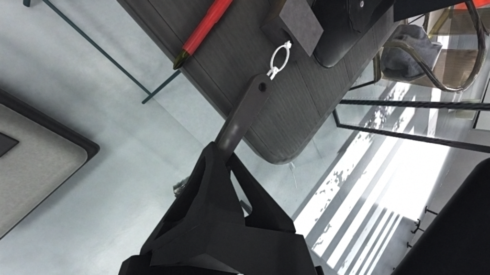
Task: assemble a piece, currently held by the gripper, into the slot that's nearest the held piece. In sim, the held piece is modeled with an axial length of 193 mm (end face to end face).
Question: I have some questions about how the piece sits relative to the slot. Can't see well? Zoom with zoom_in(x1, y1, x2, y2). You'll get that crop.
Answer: zoom_in(240, 0, 340, 100)
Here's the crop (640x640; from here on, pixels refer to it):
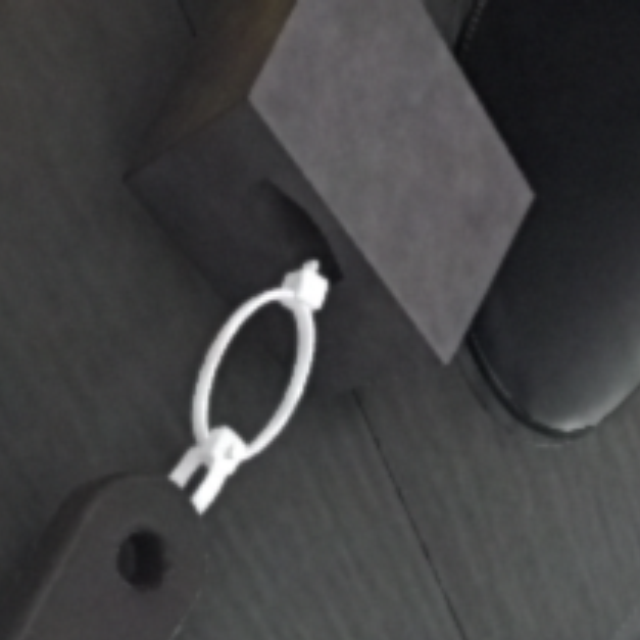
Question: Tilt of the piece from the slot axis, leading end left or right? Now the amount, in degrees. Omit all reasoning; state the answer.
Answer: 3.4 degrees right
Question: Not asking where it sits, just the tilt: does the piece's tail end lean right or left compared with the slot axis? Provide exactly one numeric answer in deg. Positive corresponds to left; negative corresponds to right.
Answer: 3.4
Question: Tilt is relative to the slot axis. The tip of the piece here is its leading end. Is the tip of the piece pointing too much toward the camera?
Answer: Yes
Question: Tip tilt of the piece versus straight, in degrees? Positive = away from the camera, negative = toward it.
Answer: -5.1°
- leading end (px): [317, 269]
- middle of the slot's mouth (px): [296, 235]
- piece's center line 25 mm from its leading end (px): [220, 431]
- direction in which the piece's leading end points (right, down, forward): [0.51, -0.86, -0.05]
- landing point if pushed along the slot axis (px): [326, 250]
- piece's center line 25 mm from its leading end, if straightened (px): [234, 430]
